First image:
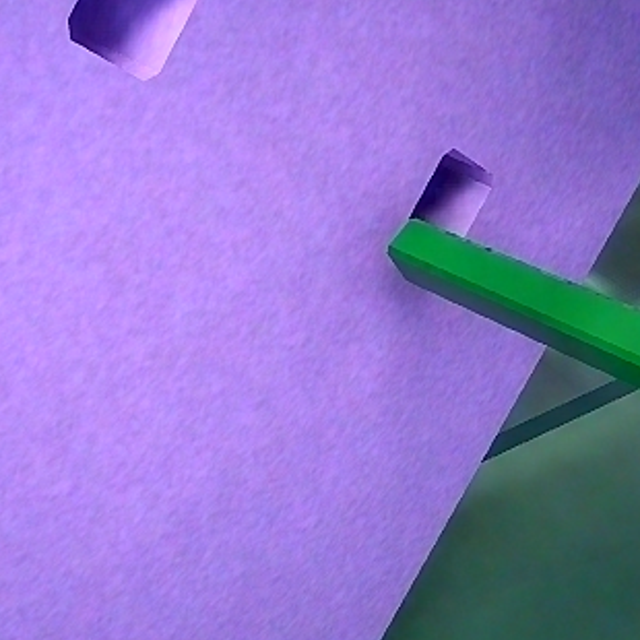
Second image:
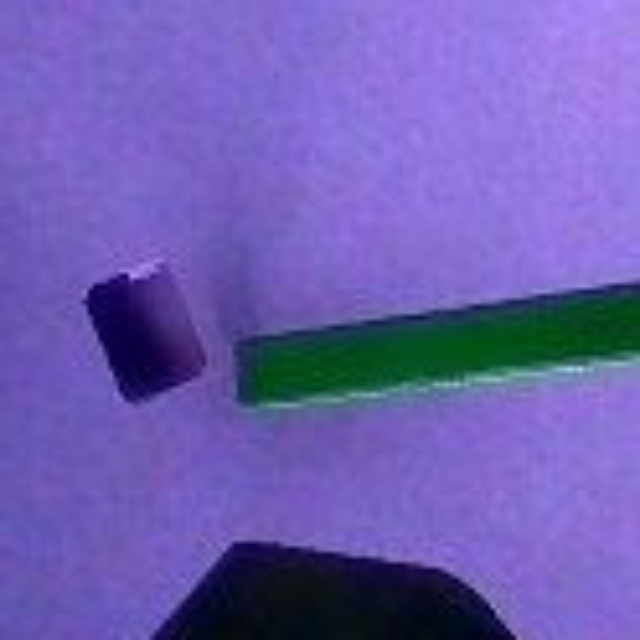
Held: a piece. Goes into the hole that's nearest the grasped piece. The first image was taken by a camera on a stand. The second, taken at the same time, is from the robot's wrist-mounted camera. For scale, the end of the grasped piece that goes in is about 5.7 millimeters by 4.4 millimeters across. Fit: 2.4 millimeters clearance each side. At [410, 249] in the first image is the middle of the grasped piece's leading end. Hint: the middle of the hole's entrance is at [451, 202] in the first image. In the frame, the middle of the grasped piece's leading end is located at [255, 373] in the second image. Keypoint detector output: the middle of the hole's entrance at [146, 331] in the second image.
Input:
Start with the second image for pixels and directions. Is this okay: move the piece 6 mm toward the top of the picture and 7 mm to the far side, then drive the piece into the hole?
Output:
Not yet. That move goes the wrong way. Swing the piece's back end 8 deg toward the top of the picture and 2 deg to the far side, pivoting on its leading end. Roll it 19 deg counterclockwise, as seen from its back end. Shift the piece 6 mm toward the top of the picture and 7 mm to the near side. Then slide it straight in.
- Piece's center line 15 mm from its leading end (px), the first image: [532, 302]
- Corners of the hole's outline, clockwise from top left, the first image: [449, 144], [497, 177], [453, 256], [403, 227]
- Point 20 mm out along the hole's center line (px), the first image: [625, 283]
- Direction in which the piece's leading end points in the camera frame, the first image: [-0.53, -0.31, 0.79]
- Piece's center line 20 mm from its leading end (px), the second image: [421, 350]
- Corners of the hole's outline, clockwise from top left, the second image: [79, 291], [164, 254], [211, 370], [128, 411]
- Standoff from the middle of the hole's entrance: 3 mm
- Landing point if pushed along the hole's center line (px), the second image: [233, 381]
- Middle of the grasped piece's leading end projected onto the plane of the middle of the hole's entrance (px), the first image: [387, 237]
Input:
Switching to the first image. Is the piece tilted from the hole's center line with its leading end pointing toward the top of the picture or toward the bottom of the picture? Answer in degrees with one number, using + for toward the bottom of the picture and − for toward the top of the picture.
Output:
+3
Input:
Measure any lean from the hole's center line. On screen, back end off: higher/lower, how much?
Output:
Higher, 3°
